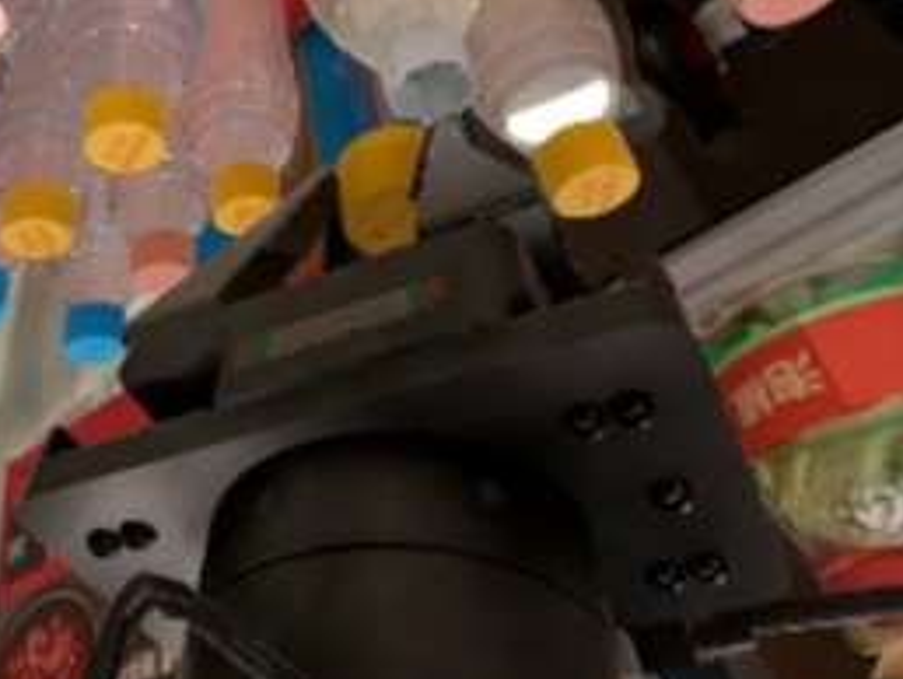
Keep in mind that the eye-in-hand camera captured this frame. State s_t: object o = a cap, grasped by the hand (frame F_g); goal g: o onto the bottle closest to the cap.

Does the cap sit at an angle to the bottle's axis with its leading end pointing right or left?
right
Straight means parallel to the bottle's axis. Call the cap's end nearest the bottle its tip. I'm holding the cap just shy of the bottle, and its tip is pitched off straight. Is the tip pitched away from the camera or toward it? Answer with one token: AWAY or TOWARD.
AWAY
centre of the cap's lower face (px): (397, 166)
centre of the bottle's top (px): (432, 93)
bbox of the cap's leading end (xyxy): [336, 124, 457, 204]
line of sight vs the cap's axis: 50°
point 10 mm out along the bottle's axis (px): (441, 120)
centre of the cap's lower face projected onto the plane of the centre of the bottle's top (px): (382, 110)
